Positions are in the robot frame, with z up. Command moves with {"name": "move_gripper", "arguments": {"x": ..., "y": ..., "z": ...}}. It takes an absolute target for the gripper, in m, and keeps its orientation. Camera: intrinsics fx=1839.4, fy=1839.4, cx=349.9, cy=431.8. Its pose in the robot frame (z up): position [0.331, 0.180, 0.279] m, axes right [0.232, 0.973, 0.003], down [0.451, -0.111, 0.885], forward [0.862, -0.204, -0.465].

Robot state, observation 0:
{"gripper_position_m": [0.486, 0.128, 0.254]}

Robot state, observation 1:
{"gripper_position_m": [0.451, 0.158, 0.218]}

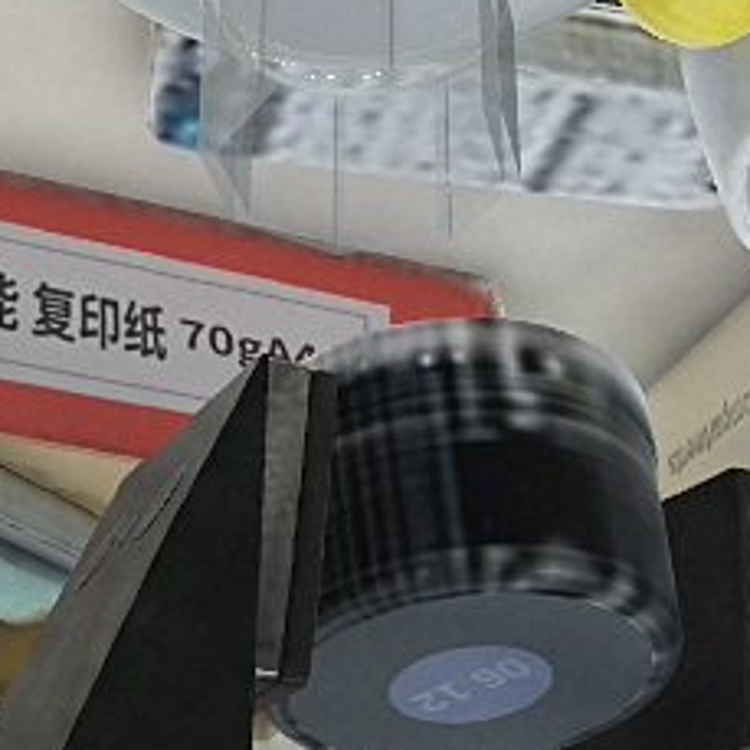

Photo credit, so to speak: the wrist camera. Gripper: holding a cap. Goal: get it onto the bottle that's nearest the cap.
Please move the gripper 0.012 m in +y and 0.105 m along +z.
{"name": "move_gripper", "arguments": {"x": 0.451, "y": 0.170, "z": 0.323}}

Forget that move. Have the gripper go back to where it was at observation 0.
{"name": "move_gripper", "arguments": {"x": 0.486, "y": 0.128, "z": 0.254}}

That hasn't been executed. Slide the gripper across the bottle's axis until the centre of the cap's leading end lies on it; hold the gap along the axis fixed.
{"name": "move_gripper", "arguments": {"x": 0.448, "y": 0.153, "z": 0.218}}
